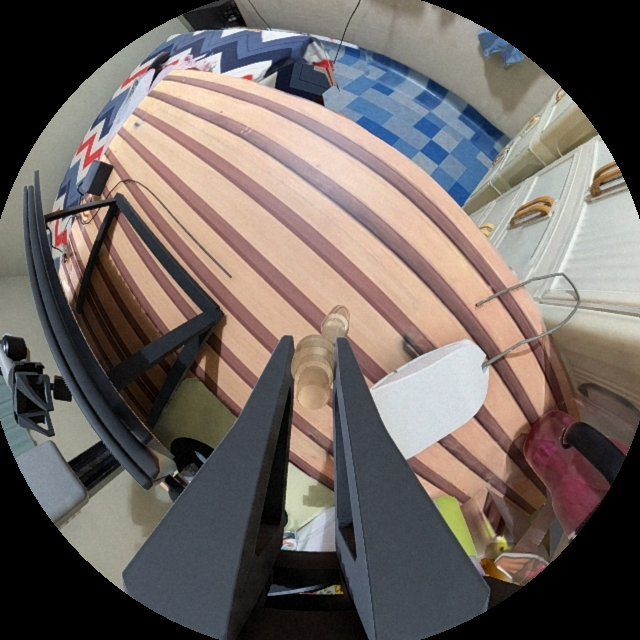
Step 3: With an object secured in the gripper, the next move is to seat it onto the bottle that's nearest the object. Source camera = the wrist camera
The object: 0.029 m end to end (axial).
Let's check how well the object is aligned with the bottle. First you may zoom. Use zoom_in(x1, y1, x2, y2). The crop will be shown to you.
zoom_in(240, 300, 360, 420)
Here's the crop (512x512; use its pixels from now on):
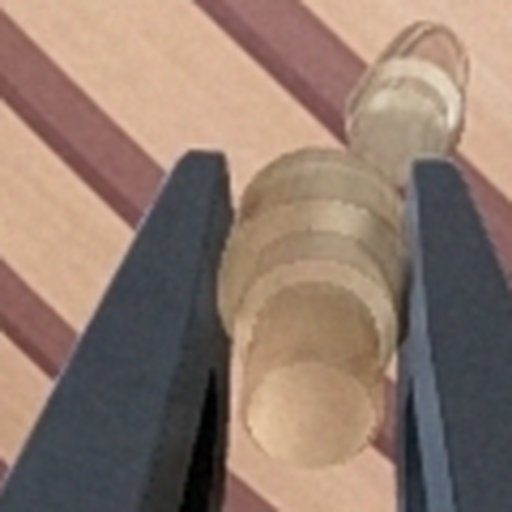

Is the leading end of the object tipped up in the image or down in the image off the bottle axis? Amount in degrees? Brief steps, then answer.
Leading end at (320, 229)
20 mm back along its center line: (314, 342)
If it were straight, that would be at (269, 320)
The difference has a component of 20.8 px down in the image
At about 14.78 px/mm, that's 20.8 / 14.78 = 1.4 mm
Its tail end leans asin(1.4 / 20) = 4° that way, so its leading end points up in the image
Final answer: 4° up

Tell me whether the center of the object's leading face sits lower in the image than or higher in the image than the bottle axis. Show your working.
Leading end at (320, 229), bottle at (397, 137)
Gap along the axis ≈ 25.5 mm
Pushed straight on, it lands at (359, 160)
Its miss has a component of 23.8 px down in the image
Scale that way ≈ 9.27 px/mm
Offset = 23.8 / 9.27 = 2.6 mm
Final answer: Lower

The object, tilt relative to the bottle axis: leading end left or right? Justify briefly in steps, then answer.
Leading end at (320, 229)
20 mm back along its center line: (314, 342)
If it were straight, that would be at (269, 320)
The difference has a component of 44.1 px right
At about 15.92 px/mm, that's 44.1 / 15.92 = 2.8 mm
Its tail end leans asin(2.8 / 20) = 8° that way, so its leading end points left
Final answer: Left

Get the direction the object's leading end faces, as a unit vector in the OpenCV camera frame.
[0.00, -0.21, 0.98]
